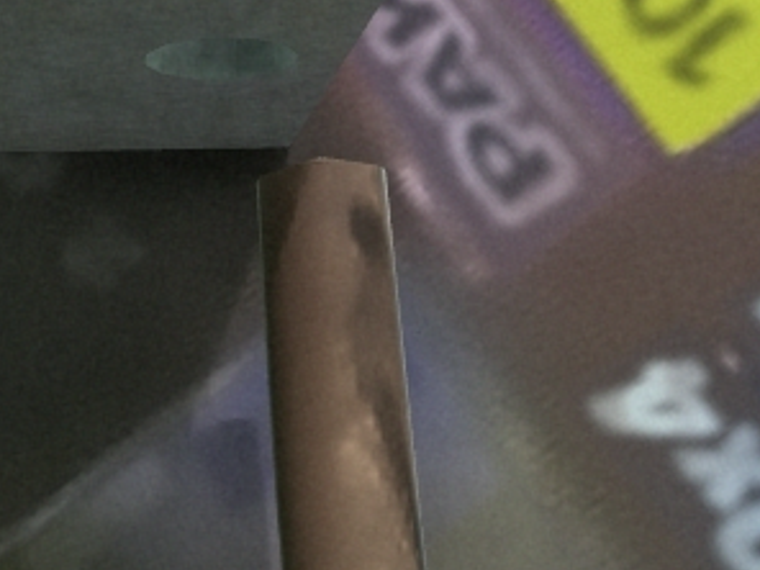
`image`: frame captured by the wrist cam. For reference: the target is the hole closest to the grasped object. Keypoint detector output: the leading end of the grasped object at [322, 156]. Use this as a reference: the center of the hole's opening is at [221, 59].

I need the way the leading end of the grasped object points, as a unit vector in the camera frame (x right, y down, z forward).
[-0.07, -0.96, 0.27]
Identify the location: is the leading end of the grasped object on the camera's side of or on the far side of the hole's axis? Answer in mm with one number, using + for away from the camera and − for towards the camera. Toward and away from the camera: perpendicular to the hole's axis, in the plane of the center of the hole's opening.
8.5
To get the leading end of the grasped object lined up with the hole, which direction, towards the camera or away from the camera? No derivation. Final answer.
Towards
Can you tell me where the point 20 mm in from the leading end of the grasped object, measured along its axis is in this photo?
[333, 344]
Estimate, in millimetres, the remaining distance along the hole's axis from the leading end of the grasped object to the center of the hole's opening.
9.0 mm
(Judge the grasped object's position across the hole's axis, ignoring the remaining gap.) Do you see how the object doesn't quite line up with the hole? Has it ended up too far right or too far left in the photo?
It's ended up too far right.
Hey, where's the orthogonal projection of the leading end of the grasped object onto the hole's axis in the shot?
[224, 144]
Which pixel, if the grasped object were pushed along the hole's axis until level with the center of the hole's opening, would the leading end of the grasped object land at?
[318, 77]
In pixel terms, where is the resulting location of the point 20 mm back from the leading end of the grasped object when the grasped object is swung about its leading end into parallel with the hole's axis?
[331, 344]
